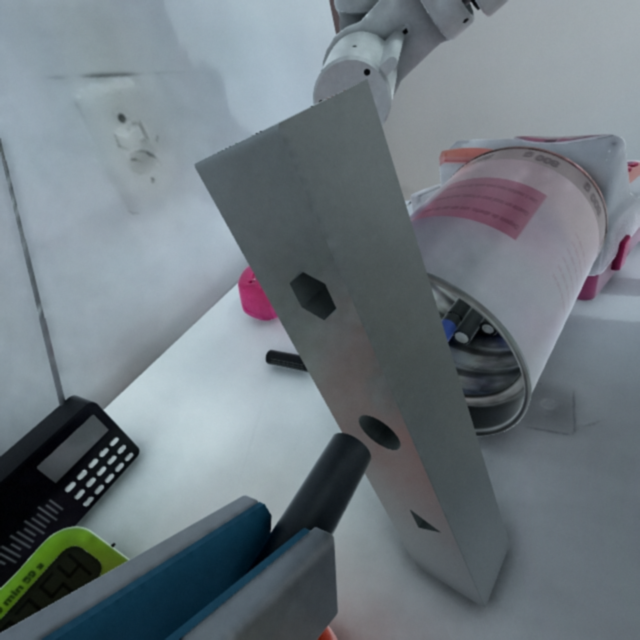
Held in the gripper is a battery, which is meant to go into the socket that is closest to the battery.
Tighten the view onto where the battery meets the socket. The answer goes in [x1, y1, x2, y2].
[260, 320, 460, 520]
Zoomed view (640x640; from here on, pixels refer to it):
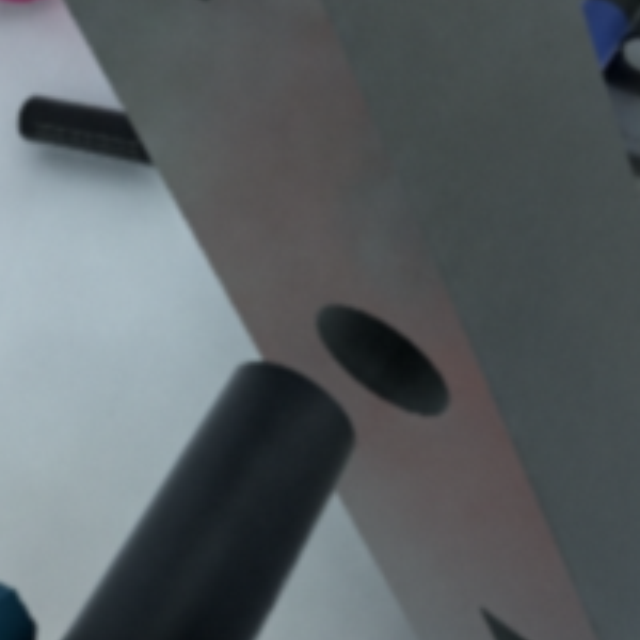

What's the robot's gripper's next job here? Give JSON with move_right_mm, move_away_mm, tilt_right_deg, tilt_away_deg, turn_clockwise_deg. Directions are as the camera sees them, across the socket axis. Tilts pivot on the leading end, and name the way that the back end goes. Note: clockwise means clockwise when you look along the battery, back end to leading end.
{"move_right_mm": 4.4, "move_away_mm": 4.3, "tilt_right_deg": -5, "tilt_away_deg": 8, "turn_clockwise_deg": 0}

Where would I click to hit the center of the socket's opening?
[380, 360]

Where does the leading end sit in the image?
[299, 397]

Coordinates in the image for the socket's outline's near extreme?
[401, 333]

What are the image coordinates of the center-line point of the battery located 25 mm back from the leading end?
[169, 623]

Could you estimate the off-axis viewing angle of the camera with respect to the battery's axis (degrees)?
62 degrees

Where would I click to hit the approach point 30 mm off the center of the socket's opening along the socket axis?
[211, 604]

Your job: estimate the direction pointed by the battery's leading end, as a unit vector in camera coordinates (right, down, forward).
[0.51, -0.57, 0.65]

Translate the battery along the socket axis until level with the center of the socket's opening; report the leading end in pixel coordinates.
[355, 320]

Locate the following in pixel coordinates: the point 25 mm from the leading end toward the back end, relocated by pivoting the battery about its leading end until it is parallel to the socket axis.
[142, 614]
